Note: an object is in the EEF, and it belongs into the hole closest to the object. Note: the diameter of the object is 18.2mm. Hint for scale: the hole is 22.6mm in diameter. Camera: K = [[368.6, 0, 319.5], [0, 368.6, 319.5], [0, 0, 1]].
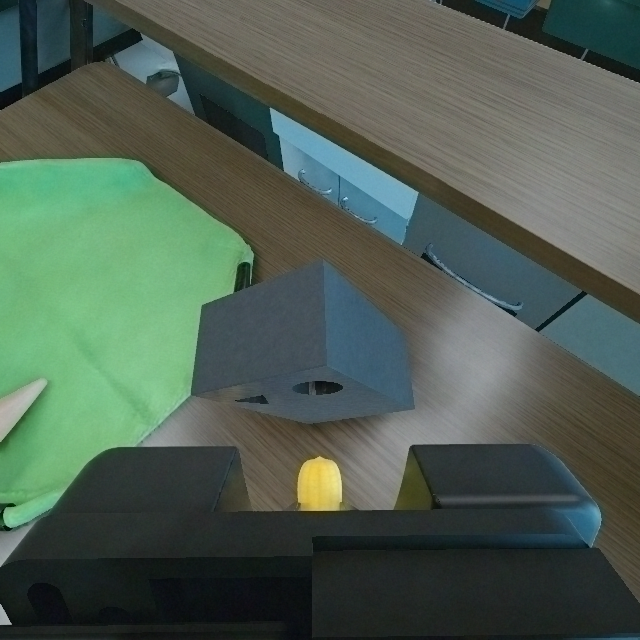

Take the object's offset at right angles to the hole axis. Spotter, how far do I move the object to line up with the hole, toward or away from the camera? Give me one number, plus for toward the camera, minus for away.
+2.8 mm

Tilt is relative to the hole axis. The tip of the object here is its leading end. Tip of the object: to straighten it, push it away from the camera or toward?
Away

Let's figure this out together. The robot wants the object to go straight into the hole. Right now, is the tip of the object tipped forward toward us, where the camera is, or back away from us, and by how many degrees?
Forward toward us, 12 degrees.

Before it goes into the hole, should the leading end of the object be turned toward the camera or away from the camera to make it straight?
away
